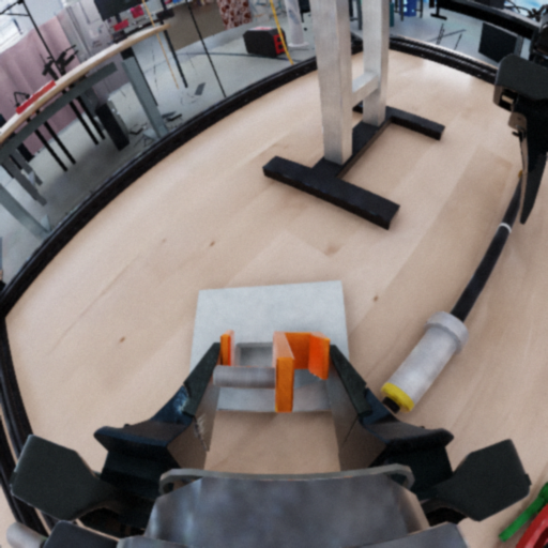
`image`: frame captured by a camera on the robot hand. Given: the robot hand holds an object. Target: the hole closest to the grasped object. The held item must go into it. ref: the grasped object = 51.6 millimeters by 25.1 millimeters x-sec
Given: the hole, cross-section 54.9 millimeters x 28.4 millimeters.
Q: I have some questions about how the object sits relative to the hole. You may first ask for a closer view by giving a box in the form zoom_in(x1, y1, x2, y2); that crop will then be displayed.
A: zoom_in(140, 220, 380, 460)
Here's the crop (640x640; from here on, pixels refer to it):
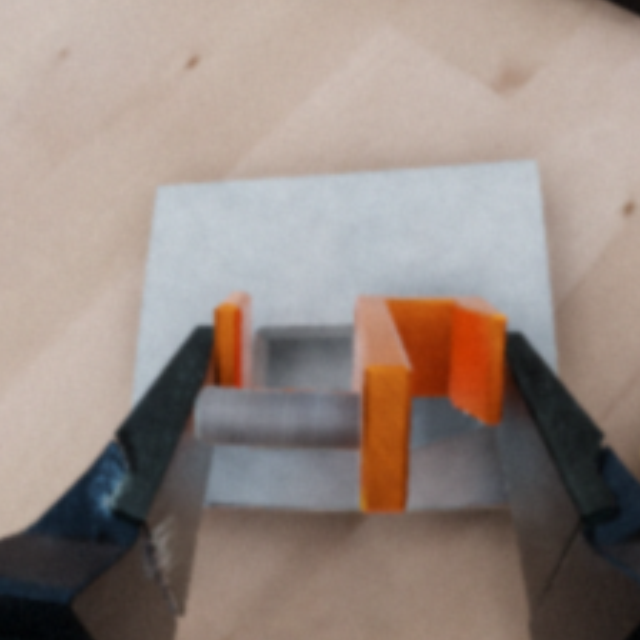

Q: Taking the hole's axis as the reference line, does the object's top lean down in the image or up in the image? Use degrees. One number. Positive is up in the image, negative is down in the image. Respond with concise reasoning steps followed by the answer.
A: Lower end at [354, 355]
50 mm back along its center line: [360, 434]
If it were straight, that would be at [294, 273]
The difference has a component of 153.2 px down in the image
At about 6.88 px/mm, that's 153.2 / 6.88 = 22.3 mm
Its top leans asin(22.3 / 50) = 26° that way, so its lower end points up in the image
Final answer: -26

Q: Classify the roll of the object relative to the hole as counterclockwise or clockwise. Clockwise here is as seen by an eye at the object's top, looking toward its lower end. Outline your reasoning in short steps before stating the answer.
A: Across its lower end, its midline runs from [227, 350] to [479, 355]
Matched to the hole, that would run from [228, 356] to [480, 349]
So it's rolled about 3° clockwise
Final answer: clockwise

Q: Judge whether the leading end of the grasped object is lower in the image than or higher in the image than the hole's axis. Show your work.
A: Lower end at [354, 355], hole at [375, 386]
Gap along the axis ≈ 10.3 mm
Pushed straight in, it lands at [362, 365]
Its miss has a component of 20.9 px up in the image
Scale that way ≈ 4.49 px/mm
Offset = 20.9 / 4.49 = 4.7 mm
Final answer: higher
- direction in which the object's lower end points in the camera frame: [-0.02, 0.06, 1.00]
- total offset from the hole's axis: 5.4 mm
